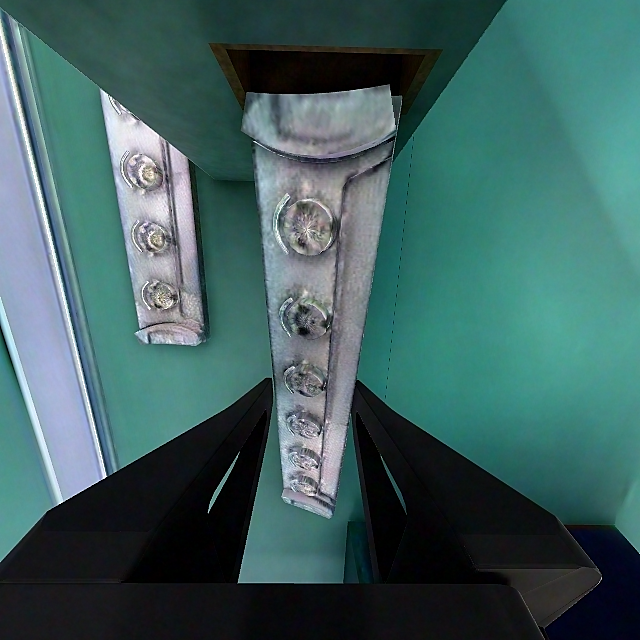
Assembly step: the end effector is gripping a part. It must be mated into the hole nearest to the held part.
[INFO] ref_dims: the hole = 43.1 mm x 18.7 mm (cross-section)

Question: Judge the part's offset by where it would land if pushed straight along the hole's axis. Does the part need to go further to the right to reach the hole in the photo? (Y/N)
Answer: Y
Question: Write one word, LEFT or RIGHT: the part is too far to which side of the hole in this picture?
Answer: LEFT
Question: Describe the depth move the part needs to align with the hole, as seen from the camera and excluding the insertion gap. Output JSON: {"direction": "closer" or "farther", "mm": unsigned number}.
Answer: {"direction": "farther", "mm": 3.7}
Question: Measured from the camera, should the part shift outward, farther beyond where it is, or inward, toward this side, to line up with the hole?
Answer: Outward
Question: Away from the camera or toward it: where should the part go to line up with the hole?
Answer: Away from it
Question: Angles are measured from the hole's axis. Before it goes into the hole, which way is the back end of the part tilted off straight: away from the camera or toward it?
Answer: The back end is tilted 17° away from the camera.
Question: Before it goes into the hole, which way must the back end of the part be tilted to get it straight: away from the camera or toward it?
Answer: The back end must be tilted 17° toward the camera.
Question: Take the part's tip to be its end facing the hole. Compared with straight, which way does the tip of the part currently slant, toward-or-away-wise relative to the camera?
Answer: Toward the camera
